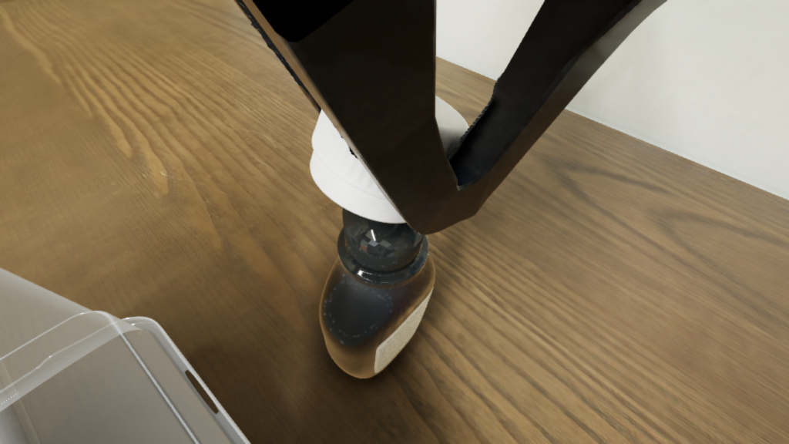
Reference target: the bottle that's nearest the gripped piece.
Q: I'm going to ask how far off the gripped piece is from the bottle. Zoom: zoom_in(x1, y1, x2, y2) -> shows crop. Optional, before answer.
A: zoom_in(280, 120, 480, 320)
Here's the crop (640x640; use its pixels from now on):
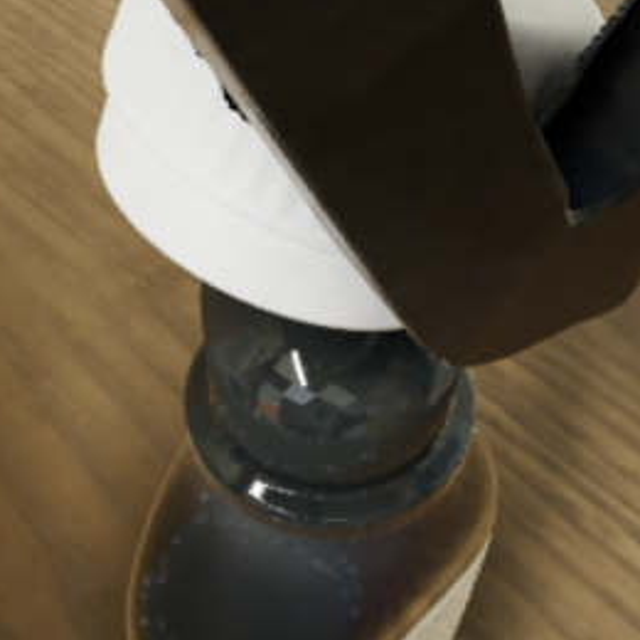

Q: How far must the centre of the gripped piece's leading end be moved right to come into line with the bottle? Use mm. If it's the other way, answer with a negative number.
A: 4.0

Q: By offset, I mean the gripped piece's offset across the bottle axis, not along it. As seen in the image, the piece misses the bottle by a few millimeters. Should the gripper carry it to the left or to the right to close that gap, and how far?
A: To the right, 4.0 mm

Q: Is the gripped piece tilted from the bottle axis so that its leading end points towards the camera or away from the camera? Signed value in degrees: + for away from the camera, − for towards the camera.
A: -13

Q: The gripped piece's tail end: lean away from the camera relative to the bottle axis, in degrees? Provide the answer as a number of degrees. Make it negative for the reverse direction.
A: 13

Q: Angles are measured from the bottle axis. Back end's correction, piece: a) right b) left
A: b

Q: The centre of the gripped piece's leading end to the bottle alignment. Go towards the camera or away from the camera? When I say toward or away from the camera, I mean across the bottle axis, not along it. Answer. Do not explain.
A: Away
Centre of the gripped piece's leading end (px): (291,199)
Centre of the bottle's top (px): (337,294)
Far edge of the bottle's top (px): (339,197)

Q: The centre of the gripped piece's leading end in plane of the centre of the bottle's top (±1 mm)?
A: No
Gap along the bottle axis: 14.0 mm
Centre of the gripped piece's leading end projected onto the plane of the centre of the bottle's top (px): (291,318)
